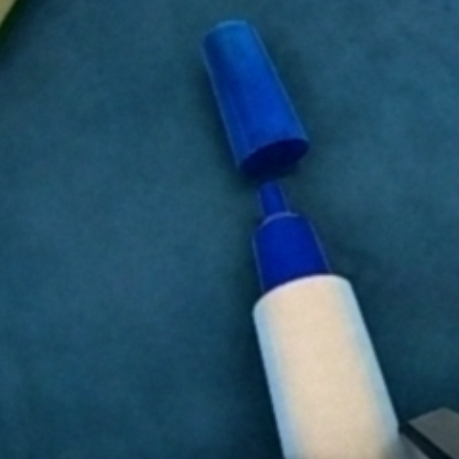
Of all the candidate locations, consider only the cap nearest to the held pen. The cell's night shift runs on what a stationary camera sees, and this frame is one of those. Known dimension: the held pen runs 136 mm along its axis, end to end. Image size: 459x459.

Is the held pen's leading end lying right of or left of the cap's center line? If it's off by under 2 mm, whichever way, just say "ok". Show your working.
Leading end at (269, 189), cap at (274, 158)
Gap along the axis ≈ 6.3 mm
Pushed straight in, it lands at (258, 158)
Its miss has a component of 15.6 px left
Scale that way ≈ 5.39 px/mm
Offset = 15.6 / 5.39 = 2.9 mm
Answer: Left
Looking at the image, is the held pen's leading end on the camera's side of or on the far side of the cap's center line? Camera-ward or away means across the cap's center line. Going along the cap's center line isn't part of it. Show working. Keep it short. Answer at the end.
Leading end at (269, 189), cap at (274, 158)
Gap along the axis ≈ 6.3 mm
Pushed straight in, it lands at (258, 158)
Its miss has a component of 5.4 px towards the camera
Scale that way ≈ 2.14 px/mm
Offset = 5.4 / 2.14 = 2.5 mm
Answer: Camera's side
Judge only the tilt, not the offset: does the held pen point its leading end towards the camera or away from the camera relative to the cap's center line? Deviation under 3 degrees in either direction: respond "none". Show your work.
If it were straight, the held pen would be seen about 71° from end-on
It's seen about 51° from end-on
Its tail end leans 71 - 51 = 20° towards the camera, so its leading end points away from the camera
Answer: Away
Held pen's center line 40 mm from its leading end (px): (334, 414)
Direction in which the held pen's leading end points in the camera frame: [-0.14, -0.65, 0.74]
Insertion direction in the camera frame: [-0.27, -0.84, 0.48]
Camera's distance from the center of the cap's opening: 8.2 cm
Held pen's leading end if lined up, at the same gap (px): (285, 188)
